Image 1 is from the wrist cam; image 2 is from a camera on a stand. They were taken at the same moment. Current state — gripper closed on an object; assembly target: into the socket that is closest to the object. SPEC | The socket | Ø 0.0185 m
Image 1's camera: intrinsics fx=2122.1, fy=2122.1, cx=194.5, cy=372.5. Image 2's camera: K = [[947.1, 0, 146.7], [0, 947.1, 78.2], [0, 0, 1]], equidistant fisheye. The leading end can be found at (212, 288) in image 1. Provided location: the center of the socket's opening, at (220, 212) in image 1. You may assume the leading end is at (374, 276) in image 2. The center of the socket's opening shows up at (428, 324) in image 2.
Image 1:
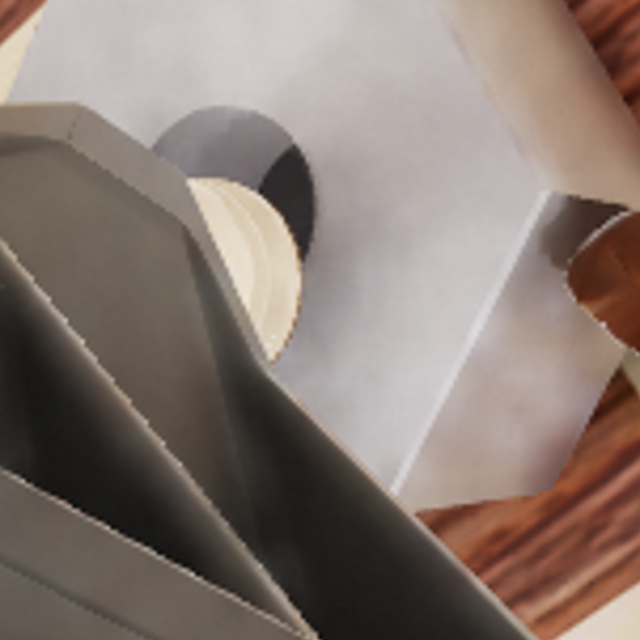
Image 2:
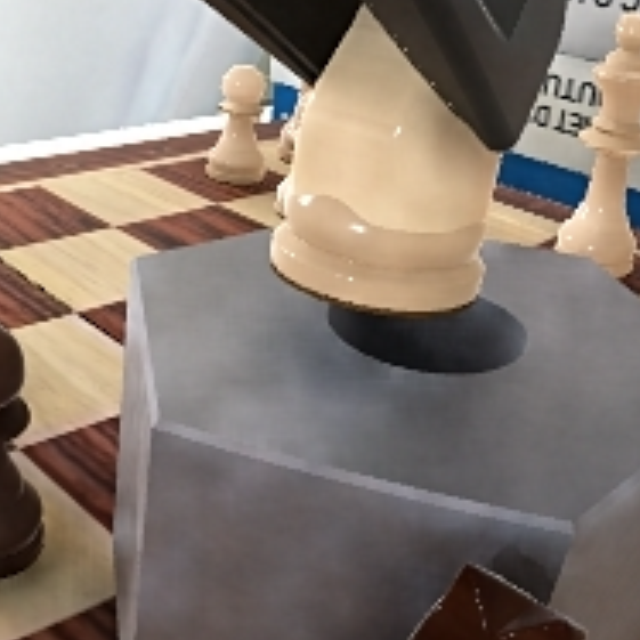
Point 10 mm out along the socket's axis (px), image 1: (159, 205)
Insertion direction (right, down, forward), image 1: [0.51, 0.00, 0.86]
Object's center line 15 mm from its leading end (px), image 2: (405, 100)
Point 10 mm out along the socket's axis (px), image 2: (446, 220)
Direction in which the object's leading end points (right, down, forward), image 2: [-0.12, 0.98, 0.15]
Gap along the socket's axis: 5.9 mm
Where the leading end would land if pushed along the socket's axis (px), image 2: (364, 338)
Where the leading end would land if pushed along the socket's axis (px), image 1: (247, 290)

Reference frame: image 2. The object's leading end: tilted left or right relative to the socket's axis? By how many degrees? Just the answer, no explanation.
Left, 2°

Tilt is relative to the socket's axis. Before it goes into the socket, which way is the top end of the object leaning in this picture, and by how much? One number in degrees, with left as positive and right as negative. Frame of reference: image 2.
-2°

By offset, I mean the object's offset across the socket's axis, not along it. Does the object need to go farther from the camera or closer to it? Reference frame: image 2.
Farther from the camera, by 4.9 mm.

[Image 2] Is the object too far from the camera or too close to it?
Too close to the camera, by 4.9 mm.
